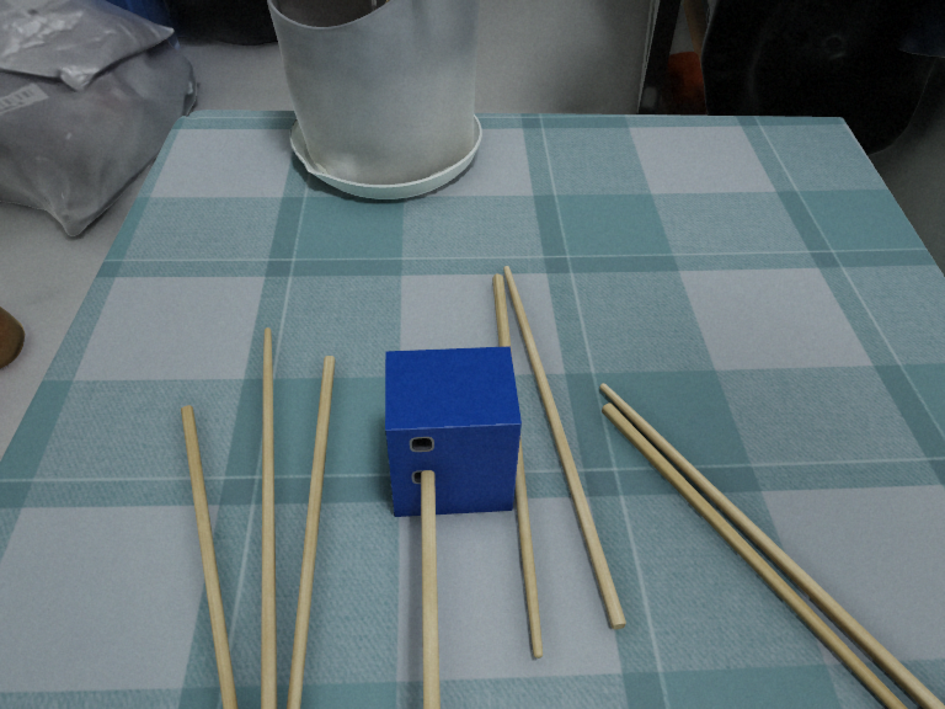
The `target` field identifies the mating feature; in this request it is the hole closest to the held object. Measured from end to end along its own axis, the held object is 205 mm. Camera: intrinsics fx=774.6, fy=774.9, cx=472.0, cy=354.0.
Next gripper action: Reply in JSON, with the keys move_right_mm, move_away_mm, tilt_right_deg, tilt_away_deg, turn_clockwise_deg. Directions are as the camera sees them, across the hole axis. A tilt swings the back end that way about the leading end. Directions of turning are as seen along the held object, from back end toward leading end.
{"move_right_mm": -1.6, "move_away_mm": 5.1, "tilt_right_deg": 1, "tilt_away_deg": 7, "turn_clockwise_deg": 0}
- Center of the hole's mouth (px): [423, 477]
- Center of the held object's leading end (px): [427, 474]
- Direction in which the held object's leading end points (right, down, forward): [-0.06, -0.64, 0.77]
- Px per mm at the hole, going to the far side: 1.5
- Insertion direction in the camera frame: [-0.07, -0.72, 0.69]
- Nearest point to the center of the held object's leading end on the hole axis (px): [423, 482]
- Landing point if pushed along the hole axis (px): [427, 469]
